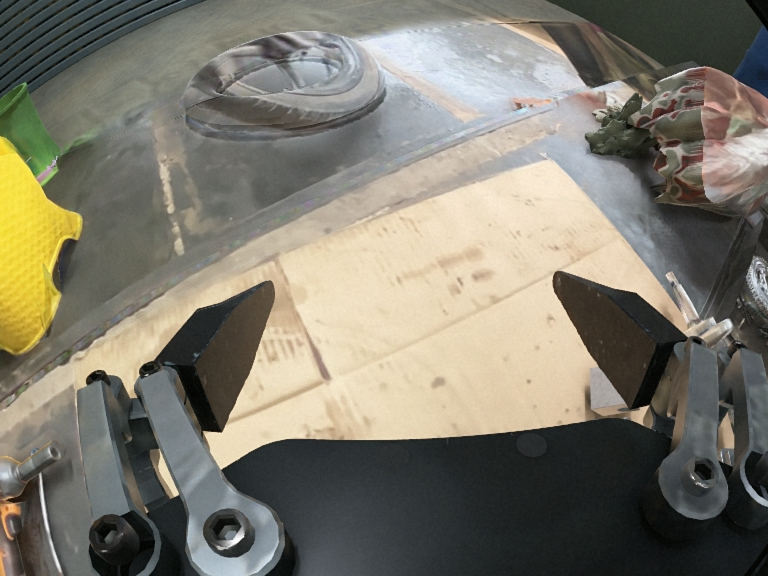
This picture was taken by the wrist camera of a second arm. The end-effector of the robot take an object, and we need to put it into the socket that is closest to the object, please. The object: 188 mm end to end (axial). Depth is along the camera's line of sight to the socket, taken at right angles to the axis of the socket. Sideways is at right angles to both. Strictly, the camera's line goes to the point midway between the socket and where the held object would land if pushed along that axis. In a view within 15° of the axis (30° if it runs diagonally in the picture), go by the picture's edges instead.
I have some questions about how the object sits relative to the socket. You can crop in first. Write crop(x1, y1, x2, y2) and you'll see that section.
crop(580, 350, 680, 450)
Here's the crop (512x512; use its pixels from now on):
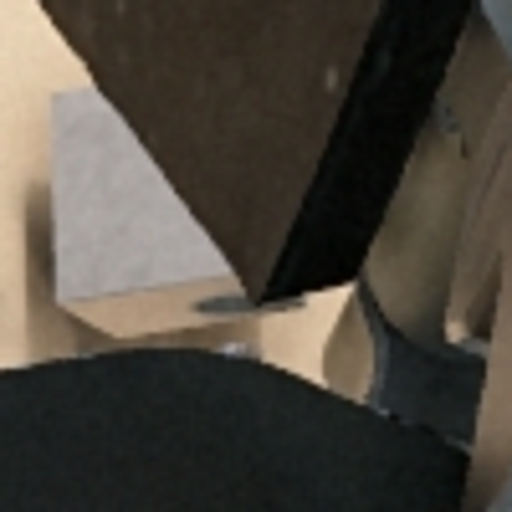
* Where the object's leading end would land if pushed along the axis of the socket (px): (238, 305)
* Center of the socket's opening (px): (231, 305)
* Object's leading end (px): (240, 349)

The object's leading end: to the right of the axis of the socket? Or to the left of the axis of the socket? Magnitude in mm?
Right, 1.4 mm
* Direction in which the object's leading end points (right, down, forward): [0.18, -0.85, 0.50]
